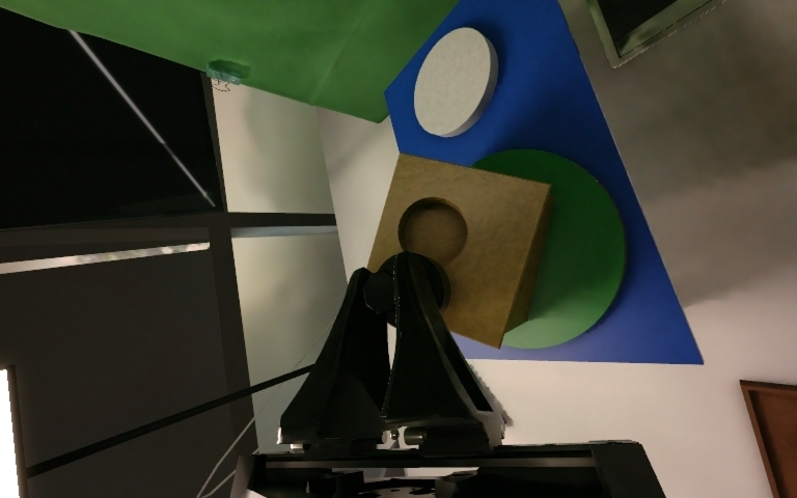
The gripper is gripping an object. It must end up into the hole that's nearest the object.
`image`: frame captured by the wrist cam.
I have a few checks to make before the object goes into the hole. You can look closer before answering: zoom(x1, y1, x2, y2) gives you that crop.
zoom(260, 110, 600, 450)
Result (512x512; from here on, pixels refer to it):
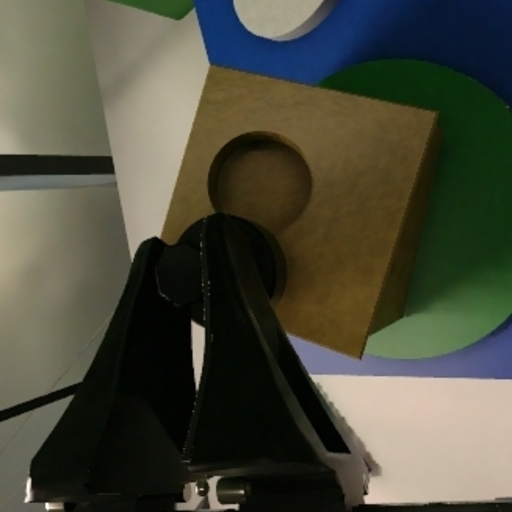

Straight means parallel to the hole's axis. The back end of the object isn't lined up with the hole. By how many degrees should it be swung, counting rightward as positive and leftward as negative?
+11.3°

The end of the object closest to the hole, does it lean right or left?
It leans right.

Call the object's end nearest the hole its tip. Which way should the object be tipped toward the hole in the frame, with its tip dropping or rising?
rising

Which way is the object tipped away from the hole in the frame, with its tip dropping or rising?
dropping

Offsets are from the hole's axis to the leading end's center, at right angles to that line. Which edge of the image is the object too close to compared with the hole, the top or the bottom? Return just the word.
bottom

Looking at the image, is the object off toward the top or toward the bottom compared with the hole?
It's off toward the bottom of the image.
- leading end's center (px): (235, 271)
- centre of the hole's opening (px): (258, 183)
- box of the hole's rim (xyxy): [207, 130, 312, 235]
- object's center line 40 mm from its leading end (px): (186, 273)
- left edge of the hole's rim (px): (207, 184)
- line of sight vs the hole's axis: 9.0°
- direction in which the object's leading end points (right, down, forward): [0.43, 0.11, 0.90]
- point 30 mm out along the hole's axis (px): (246, 175)

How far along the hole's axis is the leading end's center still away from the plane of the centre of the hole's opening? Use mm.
Can't tell exactly from nearly end-on: roughly 0 to 12 mm. A look from the side would settle it.
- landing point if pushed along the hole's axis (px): (238, 269)
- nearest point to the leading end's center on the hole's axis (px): (256, 181)
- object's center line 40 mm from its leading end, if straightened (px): (210, 287)
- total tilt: 12.5°
